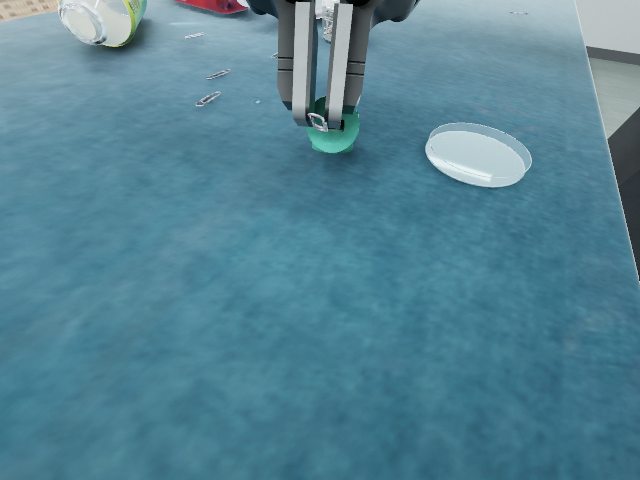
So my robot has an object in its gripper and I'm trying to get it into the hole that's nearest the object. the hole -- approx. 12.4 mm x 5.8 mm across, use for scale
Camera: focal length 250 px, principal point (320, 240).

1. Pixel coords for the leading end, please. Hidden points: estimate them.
(320, 129)

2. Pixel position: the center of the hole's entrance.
(332, 125)

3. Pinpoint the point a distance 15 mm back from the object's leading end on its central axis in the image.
(318, 123)

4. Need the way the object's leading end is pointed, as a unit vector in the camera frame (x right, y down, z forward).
[0.06, -0.24, 0.97]

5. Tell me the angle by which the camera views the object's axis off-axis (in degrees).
11

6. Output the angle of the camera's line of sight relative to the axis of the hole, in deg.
3

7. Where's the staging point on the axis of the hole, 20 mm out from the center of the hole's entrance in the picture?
(331, 127)

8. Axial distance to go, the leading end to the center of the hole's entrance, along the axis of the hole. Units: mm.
Unclear when looking along the axis: roughly 0 to 9 mm. A look from the side would settle it.

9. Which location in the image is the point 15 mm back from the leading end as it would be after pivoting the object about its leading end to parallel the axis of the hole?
(318, 131)

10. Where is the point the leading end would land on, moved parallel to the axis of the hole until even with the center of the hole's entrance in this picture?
(321, 128)

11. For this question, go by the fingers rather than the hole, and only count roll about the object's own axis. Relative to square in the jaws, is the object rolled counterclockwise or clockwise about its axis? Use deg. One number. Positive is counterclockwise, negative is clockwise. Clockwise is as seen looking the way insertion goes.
-12

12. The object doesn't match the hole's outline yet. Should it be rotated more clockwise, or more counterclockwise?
It should be rotated more counterclockwise.

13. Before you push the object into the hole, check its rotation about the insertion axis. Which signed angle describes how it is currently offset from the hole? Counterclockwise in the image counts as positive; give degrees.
-13°

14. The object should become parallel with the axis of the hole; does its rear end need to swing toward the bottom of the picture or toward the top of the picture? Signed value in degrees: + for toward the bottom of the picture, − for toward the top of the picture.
13

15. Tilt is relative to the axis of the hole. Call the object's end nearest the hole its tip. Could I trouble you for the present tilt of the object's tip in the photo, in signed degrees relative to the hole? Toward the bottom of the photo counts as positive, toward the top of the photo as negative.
+13°

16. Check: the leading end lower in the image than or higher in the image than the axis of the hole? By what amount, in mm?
1.8 mm lower
